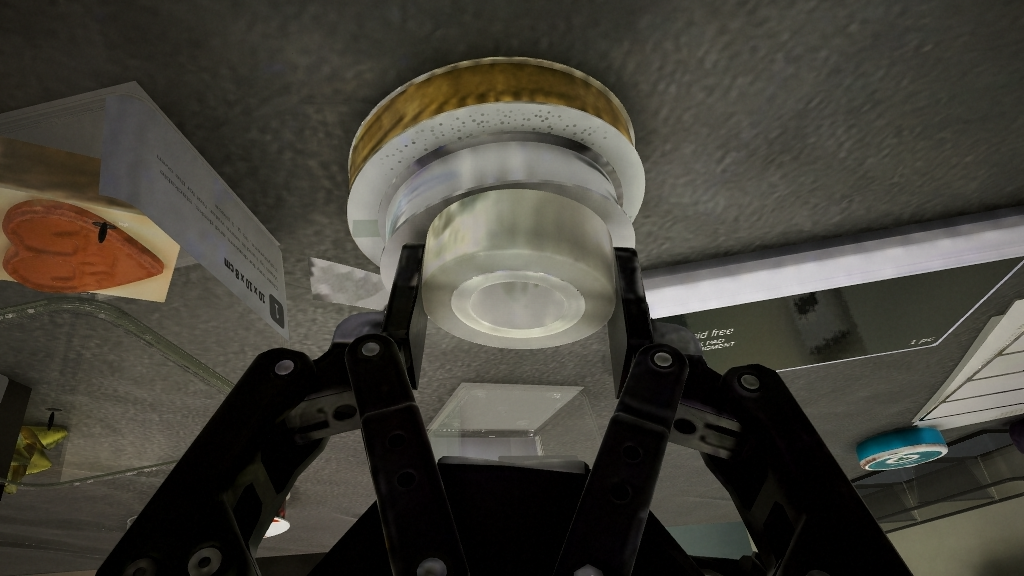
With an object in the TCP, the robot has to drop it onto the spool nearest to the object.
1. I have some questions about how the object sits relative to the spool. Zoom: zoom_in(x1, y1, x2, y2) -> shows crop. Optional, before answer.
zoom_in(250, 0, 790, 540)
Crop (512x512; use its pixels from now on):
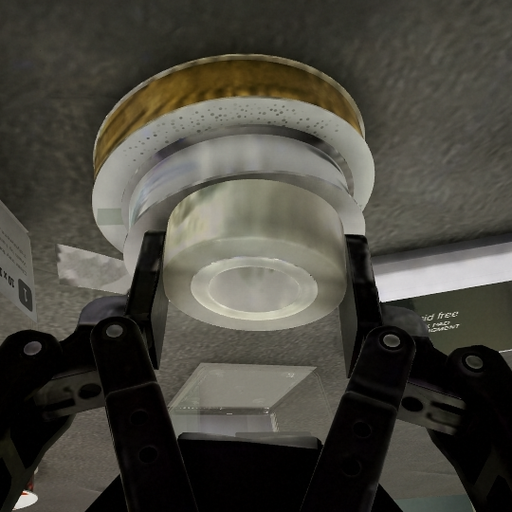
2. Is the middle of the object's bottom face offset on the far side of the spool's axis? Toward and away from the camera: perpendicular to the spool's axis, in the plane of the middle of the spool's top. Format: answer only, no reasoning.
No
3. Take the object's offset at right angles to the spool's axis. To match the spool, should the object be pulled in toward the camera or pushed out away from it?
Pushed out
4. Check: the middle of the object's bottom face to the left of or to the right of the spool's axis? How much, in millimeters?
3 mm right
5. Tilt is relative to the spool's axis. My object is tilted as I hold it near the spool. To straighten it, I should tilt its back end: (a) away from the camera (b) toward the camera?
a
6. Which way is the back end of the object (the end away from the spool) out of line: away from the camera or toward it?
Toward it
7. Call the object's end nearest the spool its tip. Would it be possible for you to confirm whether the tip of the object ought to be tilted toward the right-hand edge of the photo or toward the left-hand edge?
It ought to be tilted toward the left-hand edge.
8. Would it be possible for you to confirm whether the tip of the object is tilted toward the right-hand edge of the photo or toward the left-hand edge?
It is tilted toward the right-hand edge.
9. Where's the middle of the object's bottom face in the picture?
(252, 235)
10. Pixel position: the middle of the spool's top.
(246, 252)
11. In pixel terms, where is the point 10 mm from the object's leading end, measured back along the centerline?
(251, 262)
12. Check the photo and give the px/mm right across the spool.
2.9
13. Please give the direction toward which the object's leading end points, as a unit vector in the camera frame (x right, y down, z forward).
[0.03, -0.85, 0.52]
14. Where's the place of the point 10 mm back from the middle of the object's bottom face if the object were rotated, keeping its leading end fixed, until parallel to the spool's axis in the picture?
(256, 263)
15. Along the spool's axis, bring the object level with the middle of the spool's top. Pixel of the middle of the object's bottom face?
(248, 214)
